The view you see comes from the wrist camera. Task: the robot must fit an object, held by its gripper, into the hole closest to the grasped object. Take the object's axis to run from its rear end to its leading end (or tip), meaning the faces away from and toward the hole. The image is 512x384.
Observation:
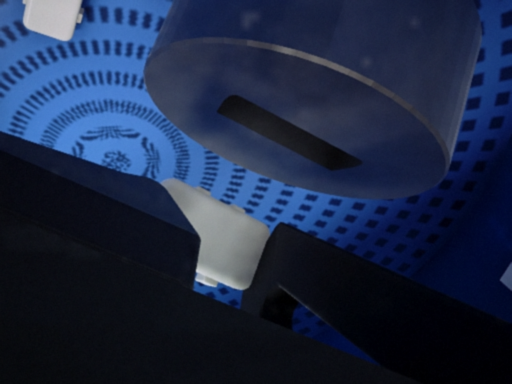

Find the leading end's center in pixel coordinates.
(218, 197)
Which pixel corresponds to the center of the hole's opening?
(289, 136)
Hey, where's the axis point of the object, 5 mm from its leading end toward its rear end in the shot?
(208, 221)
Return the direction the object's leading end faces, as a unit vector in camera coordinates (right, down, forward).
[0.34, -0.90, 0.27]
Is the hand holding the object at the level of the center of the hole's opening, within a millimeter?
No
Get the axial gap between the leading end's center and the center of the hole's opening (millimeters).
13.5 mm
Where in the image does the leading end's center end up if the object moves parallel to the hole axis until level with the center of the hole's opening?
(241, 135)
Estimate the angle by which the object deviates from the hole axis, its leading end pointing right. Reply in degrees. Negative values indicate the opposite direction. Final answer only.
1.1
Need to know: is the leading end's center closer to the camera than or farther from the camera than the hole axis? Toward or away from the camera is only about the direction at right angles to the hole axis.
Farther
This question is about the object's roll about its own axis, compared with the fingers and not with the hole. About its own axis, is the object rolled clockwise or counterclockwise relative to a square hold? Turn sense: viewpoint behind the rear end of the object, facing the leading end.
Clockwise
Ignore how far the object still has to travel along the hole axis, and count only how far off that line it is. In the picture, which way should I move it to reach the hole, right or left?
right
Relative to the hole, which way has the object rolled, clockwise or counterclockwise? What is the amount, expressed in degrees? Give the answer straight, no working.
Clockwise, 6.6°
